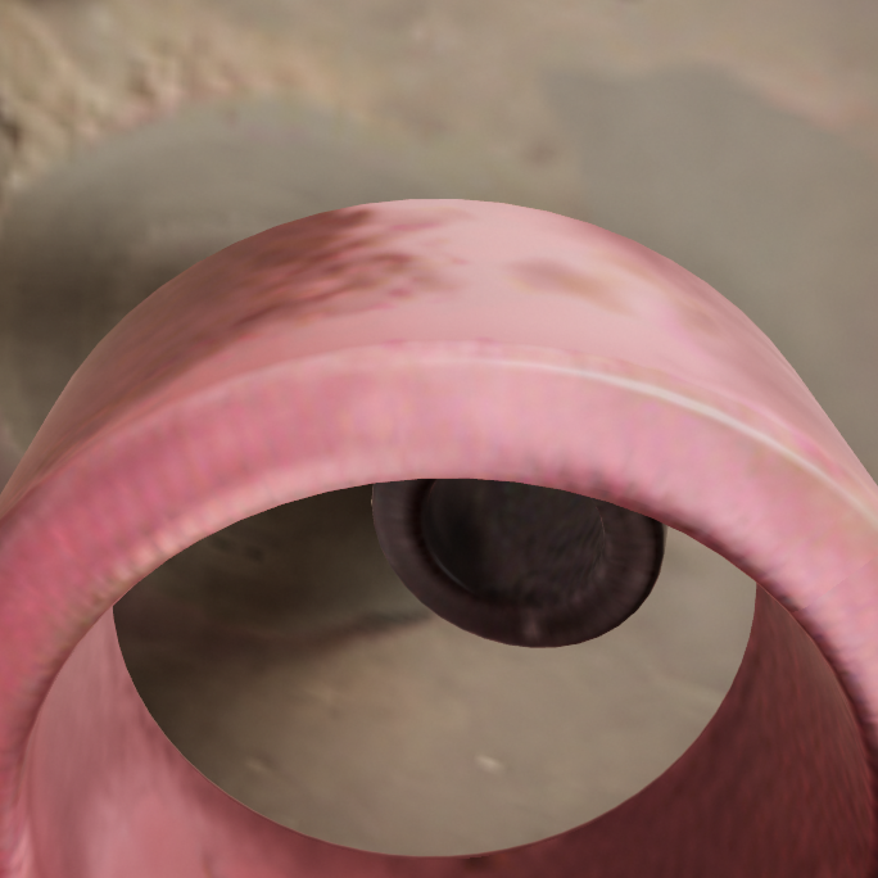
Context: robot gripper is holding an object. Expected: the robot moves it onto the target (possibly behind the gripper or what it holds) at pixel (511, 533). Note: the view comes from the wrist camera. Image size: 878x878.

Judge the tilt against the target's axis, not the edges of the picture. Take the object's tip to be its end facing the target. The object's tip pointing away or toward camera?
away
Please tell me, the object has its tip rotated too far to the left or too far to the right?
Too far to the left.
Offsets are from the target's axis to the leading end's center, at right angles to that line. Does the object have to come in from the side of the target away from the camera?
No
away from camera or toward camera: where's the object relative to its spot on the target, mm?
toward camera, 1.2 mm
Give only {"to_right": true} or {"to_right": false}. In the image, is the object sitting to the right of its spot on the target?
{"to_right": false}
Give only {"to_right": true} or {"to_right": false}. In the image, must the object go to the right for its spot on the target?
{"to_right": true}
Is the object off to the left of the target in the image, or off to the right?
It's off to the left.
